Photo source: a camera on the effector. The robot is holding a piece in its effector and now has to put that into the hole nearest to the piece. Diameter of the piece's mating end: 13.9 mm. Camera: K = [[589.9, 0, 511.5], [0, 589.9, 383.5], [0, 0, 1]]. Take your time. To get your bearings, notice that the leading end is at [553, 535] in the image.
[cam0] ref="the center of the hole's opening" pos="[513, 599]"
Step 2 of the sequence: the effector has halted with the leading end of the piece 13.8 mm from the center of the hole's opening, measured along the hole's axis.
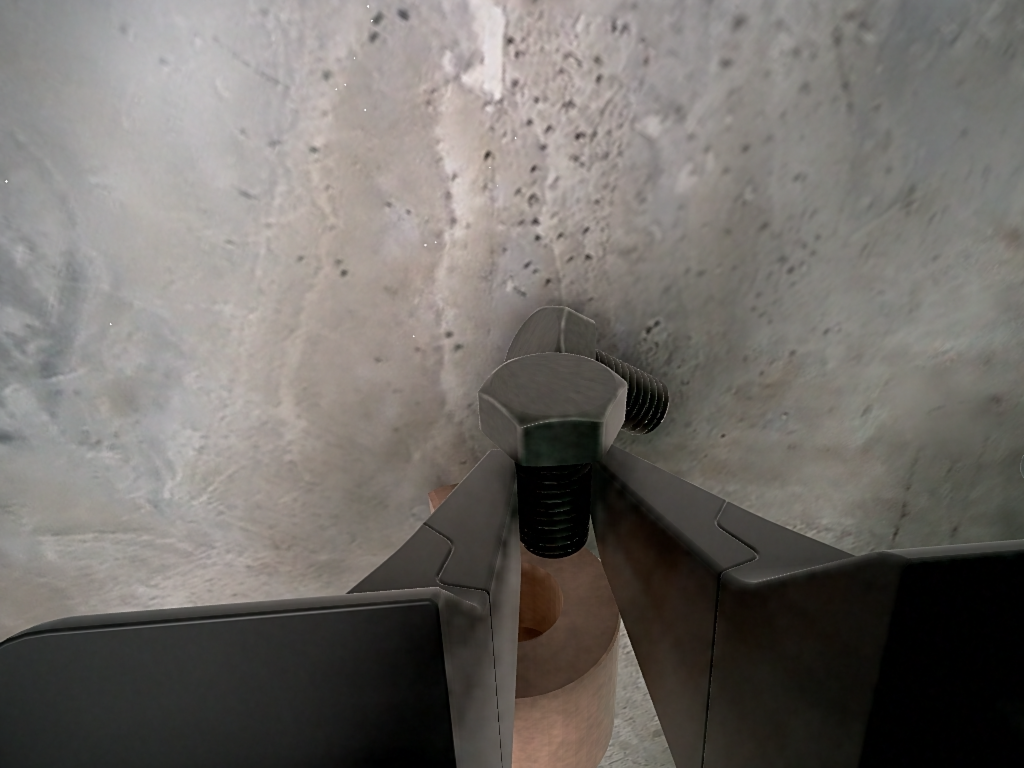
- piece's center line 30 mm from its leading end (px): [554, 401]
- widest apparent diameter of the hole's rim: 99 px
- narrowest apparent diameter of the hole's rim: 80 px
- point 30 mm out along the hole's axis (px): [505, 479]
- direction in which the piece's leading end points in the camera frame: [0.03, 0.86, 0.50]
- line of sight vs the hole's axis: 40.6°
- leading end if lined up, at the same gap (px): [510, 548]
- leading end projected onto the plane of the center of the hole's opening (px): [554, 586]

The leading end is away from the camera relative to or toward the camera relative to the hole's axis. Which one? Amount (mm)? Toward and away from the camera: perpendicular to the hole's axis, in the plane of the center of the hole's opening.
away, 3.0 mm

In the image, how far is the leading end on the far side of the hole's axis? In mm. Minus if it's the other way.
3.0

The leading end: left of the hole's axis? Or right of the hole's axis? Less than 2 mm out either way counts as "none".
right

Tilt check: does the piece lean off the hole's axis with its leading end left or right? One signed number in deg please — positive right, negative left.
-0.8

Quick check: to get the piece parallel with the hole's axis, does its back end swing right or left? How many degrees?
left, 0.8°

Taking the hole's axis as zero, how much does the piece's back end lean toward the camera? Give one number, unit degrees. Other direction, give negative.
0.8
